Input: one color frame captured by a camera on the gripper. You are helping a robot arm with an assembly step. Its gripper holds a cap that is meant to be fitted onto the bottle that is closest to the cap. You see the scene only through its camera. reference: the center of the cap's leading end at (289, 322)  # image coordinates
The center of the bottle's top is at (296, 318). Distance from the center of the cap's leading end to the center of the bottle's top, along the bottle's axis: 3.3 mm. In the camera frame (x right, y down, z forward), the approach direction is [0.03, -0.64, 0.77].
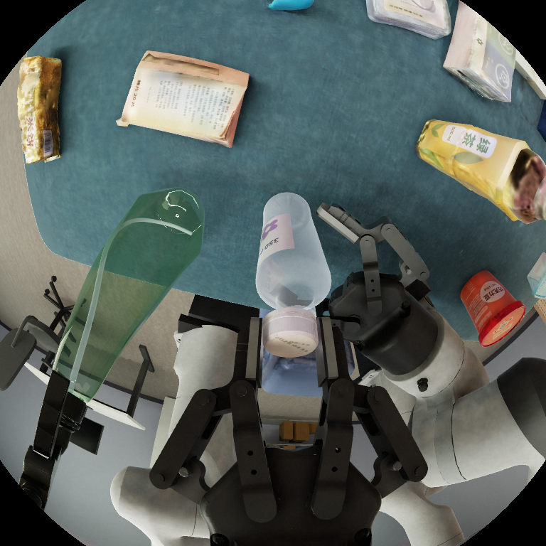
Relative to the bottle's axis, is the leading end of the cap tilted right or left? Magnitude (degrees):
0°
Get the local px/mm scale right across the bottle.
1.6
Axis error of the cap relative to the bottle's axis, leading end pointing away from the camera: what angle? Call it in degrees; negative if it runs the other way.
-5
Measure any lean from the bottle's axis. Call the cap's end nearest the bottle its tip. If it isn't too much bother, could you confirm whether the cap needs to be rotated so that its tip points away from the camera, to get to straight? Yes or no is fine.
Yes
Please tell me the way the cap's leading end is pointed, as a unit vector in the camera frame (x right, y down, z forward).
[0.02, -0.71, 0.71]
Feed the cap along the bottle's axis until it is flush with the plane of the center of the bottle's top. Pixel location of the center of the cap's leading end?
(289, 318)
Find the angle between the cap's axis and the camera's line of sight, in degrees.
57°
